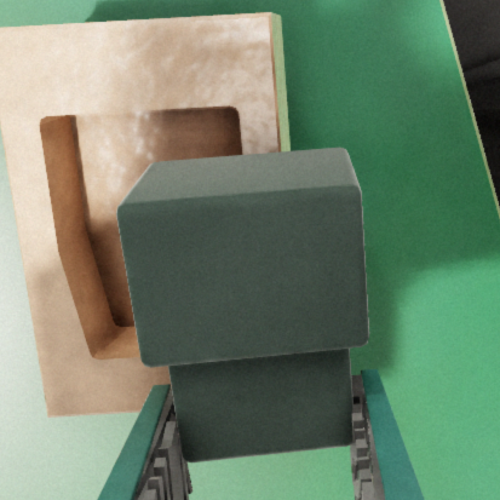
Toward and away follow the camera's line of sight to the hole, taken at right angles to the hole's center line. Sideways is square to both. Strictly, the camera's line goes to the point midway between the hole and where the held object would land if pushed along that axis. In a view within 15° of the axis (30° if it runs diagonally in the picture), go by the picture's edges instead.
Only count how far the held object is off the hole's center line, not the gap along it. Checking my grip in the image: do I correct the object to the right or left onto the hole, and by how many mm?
Left, 27.7 mm
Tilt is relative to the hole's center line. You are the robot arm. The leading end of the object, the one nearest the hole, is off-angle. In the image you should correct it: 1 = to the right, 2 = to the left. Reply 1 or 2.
1
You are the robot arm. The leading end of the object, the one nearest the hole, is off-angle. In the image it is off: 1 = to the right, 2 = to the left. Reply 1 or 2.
2
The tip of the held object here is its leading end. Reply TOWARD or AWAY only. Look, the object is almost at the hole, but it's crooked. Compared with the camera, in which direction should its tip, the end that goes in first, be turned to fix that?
AWAY
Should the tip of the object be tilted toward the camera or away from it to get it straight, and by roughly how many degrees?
Away from the camera, 2°
